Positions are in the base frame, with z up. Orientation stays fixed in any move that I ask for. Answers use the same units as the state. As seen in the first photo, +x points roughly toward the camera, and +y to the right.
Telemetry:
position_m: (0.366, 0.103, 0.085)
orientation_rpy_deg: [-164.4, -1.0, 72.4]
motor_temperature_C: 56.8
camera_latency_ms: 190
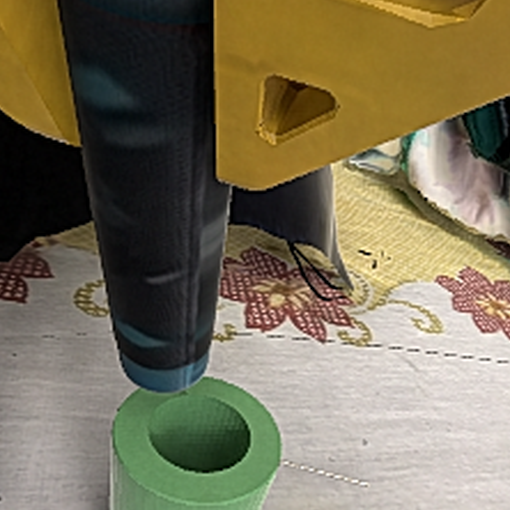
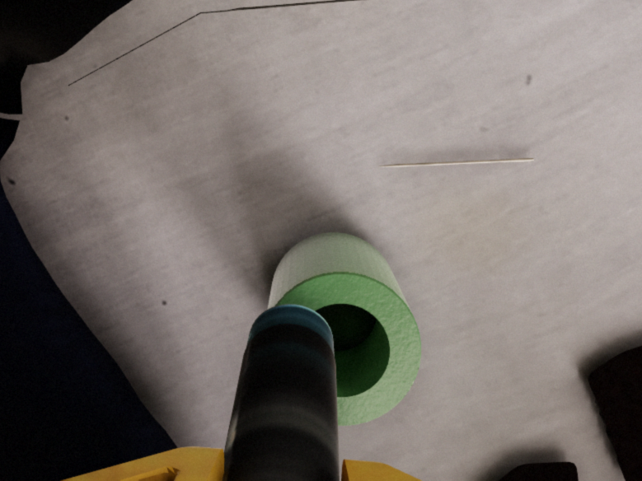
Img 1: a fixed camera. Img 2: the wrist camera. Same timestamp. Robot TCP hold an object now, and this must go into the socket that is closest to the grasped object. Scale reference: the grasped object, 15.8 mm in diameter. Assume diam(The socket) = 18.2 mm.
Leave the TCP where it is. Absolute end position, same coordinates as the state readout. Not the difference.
(0.366, 0.103, 0.085)

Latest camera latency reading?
190 ms

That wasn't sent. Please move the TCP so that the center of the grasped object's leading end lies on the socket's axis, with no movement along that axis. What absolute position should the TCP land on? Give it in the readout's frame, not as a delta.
(0.373, 0.111, 0.085)
